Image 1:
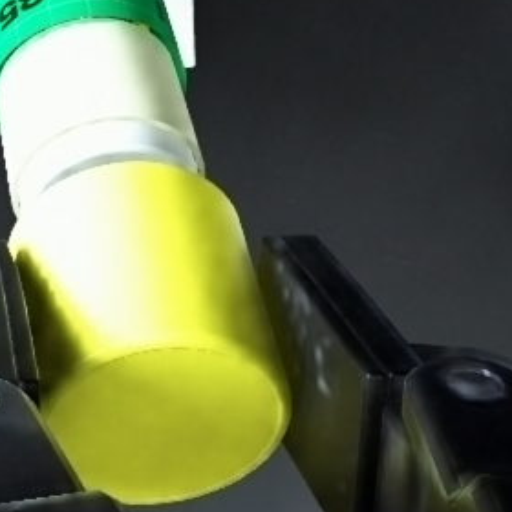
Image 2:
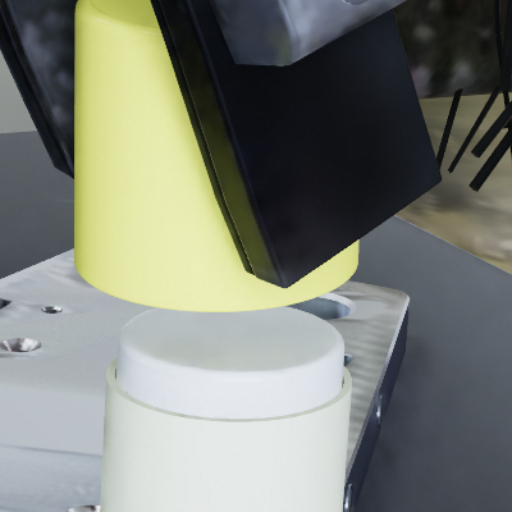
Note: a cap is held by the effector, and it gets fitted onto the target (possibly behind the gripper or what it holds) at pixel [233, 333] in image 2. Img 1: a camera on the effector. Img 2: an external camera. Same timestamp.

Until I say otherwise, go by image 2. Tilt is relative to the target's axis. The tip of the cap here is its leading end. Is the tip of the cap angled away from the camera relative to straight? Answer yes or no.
yes
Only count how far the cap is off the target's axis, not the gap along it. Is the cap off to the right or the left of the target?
It's off to the left.
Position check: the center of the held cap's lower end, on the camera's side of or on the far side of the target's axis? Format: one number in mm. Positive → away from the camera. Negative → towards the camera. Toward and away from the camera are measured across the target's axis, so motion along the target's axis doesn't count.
-2.2
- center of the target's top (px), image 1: (114, 213)
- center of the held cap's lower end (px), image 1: (123, 249)
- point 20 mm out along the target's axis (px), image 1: (140, 329)
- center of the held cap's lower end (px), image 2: (218, 259)
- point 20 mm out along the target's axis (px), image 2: (243, 159)
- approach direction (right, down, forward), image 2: [-0.10, 0.97, 0.22]
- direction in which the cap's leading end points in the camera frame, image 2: [-0.07, 0.96, 0.28]
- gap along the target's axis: 9.2 mm
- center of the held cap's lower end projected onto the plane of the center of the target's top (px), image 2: (213, 339)
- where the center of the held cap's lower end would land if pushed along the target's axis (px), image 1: (111, 198)
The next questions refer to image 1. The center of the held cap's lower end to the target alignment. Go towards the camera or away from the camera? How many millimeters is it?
away, 3.0 mm
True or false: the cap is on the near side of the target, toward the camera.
True
